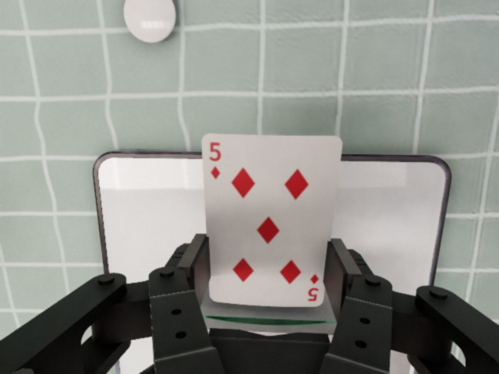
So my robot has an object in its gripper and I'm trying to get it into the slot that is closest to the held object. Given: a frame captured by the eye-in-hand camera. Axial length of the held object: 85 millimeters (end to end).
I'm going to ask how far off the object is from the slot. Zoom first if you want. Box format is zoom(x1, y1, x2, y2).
zoom(120, 84, 410, 374)
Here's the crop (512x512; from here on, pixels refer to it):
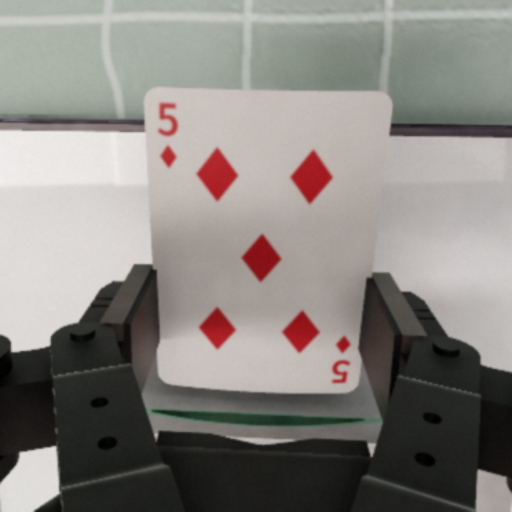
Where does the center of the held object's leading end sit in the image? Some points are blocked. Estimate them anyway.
x=257, y=389
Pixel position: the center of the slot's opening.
x=256, y=419
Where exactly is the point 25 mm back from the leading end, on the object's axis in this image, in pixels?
x=259, y=315
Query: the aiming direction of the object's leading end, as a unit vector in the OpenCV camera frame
[-0.01, 0.92, 0.39]
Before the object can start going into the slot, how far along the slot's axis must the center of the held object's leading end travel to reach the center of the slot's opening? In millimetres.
4.9 mm
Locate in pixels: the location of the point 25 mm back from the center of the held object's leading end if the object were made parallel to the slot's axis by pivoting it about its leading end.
x=259, y=307
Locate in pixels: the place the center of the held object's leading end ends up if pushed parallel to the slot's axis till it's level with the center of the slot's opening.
x=256, y=404
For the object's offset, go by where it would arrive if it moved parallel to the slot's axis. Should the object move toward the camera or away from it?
toward
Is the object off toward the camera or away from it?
away
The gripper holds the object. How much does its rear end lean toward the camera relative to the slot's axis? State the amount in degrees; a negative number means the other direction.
9
